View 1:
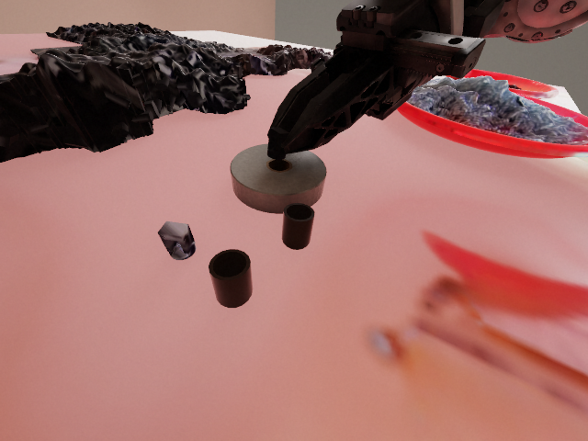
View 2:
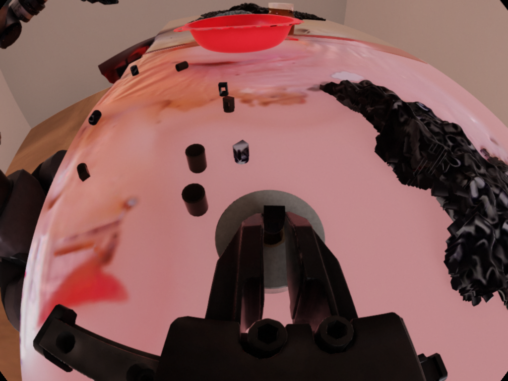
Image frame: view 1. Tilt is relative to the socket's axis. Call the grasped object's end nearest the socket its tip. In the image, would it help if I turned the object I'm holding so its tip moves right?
Yes
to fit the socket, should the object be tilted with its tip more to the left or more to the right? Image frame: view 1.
right
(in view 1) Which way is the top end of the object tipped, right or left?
It's tipped right.
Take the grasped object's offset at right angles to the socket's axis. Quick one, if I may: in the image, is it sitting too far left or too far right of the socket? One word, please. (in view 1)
left
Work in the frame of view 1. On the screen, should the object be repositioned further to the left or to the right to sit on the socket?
It should be repositioned further to the right.
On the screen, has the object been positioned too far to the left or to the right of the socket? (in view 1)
It has been positioned too far to the left.
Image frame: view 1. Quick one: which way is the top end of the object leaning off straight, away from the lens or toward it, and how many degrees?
Away from the lens, 6°
